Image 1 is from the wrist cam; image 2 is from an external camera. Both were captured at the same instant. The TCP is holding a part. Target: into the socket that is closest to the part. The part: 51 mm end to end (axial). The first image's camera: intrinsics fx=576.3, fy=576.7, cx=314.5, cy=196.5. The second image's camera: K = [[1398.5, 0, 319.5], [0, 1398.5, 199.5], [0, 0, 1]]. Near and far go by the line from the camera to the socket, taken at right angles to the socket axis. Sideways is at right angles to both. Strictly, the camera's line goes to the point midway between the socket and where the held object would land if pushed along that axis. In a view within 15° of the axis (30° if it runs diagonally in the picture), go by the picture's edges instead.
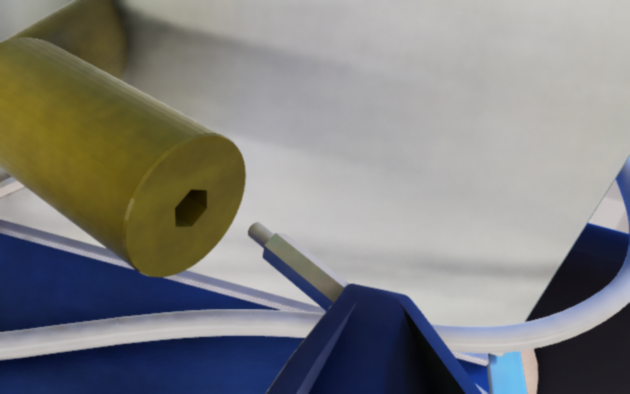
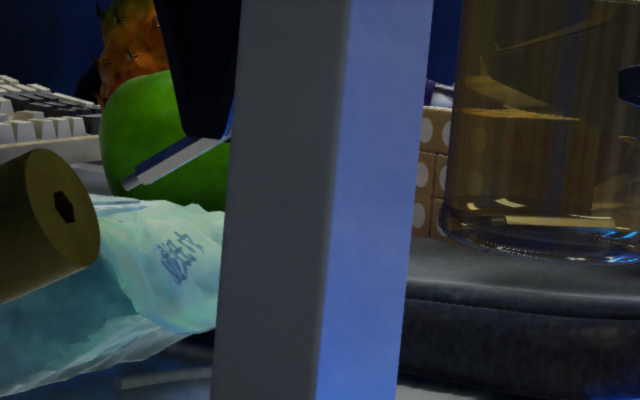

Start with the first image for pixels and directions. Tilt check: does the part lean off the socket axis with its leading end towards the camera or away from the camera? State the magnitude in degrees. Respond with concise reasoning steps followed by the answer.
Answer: If it were straight, the part would be seen about 60° from end-on
It's seen about 60° from end-on
Its tail end leans 60 - 60 = 0°
=> 0°
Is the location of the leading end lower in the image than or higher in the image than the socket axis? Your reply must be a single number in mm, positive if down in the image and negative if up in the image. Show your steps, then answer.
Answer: Leading end at [253, 228], socket at [191, 208]
Gap along the axis ≈ 14.3 mm
Pushed straight in, it lands at [195, 192]
Its miss has a component of 15.2 px up in the image
Scale that way ≈ 5.53 px/mm
Offset = 15.2 / 5.53 = 2.7 mm
=> -2.7
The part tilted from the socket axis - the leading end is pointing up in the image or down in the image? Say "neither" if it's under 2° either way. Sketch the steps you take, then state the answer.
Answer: Leading end at [253, 228]
10 mm back along its center line: [294, 262]
If it were straight, that would be at [298, 256]
The difference has a component of 6.9 px down in the image
At about 6.2 px/mm, that's 6.9 / 6.2 = 1.1 mm
Its tail end leans asin(1.1 / 10) = 6° that way, so its leading end points up in the image
=> Up
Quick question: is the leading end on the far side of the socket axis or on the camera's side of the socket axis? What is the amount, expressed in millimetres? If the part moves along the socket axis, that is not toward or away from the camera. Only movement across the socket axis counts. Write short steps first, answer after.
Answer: The first image: leading end at [253, 228], socket at [191, 208]
The second image: leading end at [124, 185], socket at [64, 206]
Let g be the gap along the axis, d the offset away from the first image's camera, and s the offset downward in the first image
s ≈ -2.7 mm
In the first image it looks 10.5 mm out along the axis: 0.8 g + 0.6 d + 0.01 s = 10.5
In the second image it looks 14.1 mm out along the axis: 0.9 g - 0.36 d - 0.26 s = 14.1
Solving: g = 14.3 mm, d = -1.5 mm
=> 1.5 mm to the camera's side
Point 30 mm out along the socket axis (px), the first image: [320, 290]
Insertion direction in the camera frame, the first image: [-0.78, -0.43, 0.45]
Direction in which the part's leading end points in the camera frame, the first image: [-0.72, -0.52, 0.46]
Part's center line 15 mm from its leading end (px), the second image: [177, 155]
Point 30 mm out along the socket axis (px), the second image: [177, 155]
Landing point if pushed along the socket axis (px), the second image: [71, 209]
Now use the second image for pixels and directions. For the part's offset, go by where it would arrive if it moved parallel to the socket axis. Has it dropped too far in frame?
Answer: Yes
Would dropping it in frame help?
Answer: No
